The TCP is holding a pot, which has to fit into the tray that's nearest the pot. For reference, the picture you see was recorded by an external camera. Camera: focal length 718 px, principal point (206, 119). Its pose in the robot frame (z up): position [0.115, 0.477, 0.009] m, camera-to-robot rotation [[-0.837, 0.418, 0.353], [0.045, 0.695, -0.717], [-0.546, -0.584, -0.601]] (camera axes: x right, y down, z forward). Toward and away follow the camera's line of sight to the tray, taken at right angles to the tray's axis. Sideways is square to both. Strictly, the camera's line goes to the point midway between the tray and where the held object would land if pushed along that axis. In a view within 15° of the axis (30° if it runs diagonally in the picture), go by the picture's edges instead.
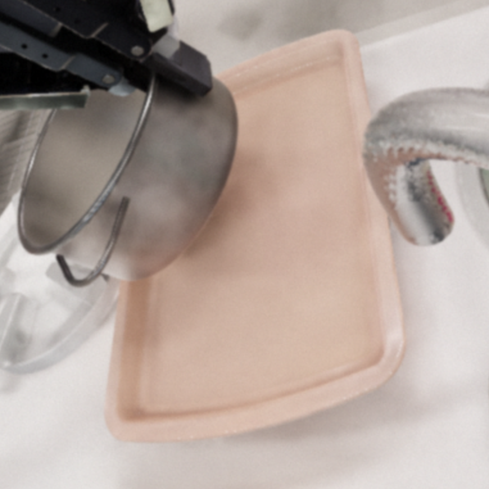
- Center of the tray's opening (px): (239, 210)
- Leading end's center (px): (171, 178)
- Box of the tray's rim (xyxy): [110, 28, 391, 436]
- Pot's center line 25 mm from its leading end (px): (132, 158)
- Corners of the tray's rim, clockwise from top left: (150, 112), (342, 28), (391, 378), (110, 436)
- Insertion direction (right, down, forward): [0.55, 0.58, 0.60]
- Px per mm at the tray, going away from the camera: 1.4
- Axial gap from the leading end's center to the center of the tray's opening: 25.2 mm
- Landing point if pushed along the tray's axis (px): (198, 203)
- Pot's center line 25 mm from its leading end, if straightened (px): (142, 151)
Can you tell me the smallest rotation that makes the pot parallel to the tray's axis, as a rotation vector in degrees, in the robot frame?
[0, -17, 0]
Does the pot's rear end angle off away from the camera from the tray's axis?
Yes
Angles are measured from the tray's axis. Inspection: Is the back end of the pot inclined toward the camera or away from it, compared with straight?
The back end is inclined 9° away from the camera.
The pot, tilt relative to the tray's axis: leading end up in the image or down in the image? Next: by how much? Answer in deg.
14° up
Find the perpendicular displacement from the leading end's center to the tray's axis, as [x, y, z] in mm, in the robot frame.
[-24.6, 16.4, 0.0]
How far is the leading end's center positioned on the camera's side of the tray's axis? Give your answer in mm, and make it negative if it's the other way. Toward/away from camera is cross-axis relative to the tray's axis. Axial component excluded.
-26.9
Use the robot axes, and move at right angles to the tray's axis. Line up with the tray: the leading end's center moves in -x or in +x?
-x
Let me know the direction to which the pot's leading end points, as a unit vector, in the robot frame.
[-0.29, 0.01, -0.96]
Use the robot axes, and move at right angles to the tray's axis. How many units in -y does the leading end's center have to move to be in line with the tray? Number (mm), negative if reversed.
-16.4
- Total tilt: 17°
